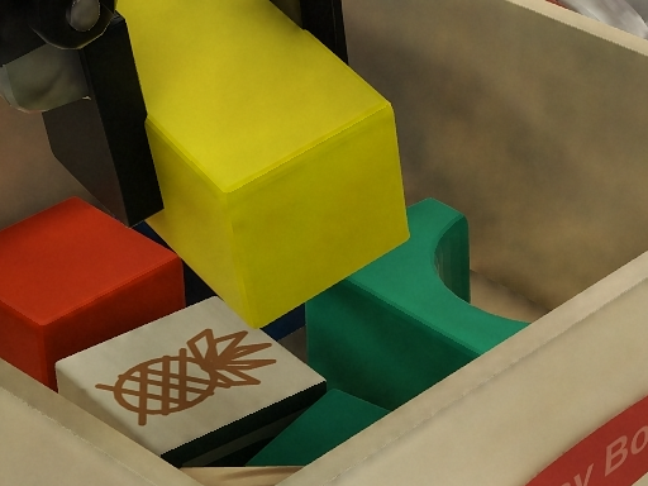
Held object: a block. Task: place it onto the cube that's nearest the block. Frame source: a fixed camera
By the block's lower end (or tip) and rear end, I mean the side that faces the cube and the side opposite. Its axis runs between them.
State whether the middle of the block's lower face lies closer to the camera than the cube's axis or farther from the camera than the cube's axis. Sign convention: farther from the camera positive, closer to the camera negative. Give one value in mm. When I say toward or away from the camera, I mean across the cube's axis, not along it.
16.8

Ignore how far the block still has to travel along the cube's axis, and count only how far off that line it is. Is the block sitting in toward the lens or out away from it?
out

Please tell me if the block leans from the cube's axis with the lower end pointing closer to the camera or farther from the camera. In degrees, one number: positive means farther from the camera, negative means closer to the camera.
14

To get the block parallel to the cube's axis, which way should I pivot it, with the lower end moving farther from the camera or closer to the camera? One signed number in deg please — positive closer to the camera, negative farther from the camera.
14

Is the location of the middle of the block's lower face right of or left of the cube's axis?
right

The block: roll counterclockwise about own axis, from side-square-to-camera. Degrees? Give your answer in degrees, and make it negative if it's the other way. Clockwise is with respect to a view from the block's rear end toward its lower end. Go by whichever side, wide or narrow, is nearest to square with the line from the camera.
28
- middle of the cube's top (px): (189, 369)
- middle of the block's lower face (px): (220, 175)
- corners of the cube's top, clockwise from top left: (50, 359), (218, 290), (330, 379), (157, 456)
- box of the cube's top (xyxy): [50, 290, 330, 456]
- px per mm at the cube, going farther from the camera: 3.8
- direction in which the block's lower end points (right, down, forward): [0.05, 0.65, 0.76]
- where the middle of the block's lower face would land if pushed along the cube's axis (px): (229, 305)
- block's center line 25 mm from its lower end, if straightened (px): (209, 28)
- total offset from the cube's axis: 18.1 mm
